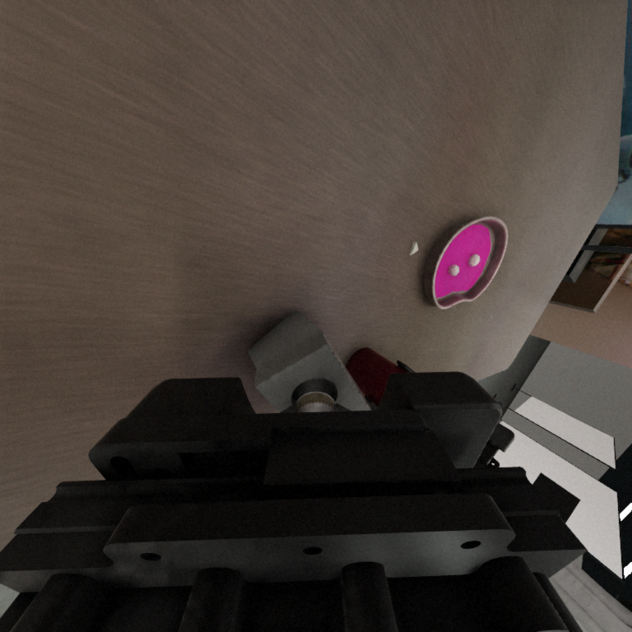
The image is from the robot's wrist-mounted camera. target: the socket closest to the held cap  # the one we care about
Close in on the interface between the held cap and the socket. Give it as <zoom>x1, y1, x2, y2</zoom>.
<zoom>260, 350, 360, 450</zoom>
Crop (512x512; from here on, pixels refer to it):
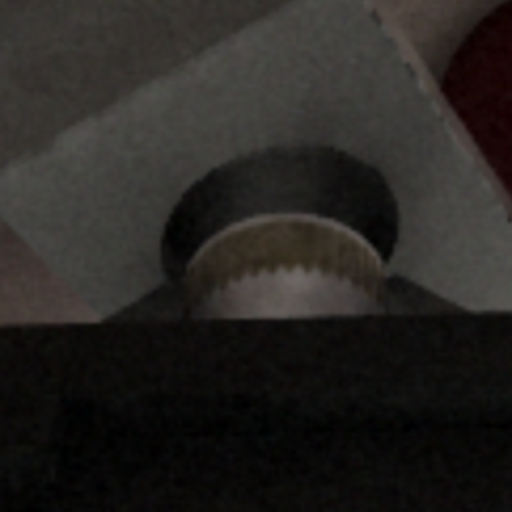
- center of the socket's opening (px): (282, 240)
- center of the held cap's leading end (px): (284, 290)
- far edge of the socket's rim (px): (299, 323)
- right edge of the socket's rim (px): (399, 211)
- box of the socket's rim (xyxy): [160, 145, 399, 328]
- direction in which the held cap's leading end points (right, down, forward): [-0.03, -0.39, 0.92]
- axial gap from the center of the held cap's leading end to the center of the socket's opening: 4 mm
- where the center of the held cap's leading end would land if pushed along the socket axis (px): (280, 269)
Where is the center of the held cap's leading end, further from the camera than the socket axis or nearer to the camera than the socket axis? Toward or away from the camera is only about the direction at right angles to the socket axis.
further
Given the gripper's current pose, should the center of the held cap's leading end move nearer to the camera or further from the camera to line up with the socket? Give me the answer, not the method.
nearer
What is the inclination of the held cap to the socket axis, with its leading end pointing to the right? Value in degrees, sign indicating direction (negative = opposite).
8
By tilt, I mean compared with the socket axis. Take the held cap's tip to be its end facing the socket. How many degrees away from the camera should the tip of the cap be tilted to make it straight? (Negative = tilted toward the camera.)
-2°
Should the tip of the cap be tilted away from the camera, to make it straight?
No
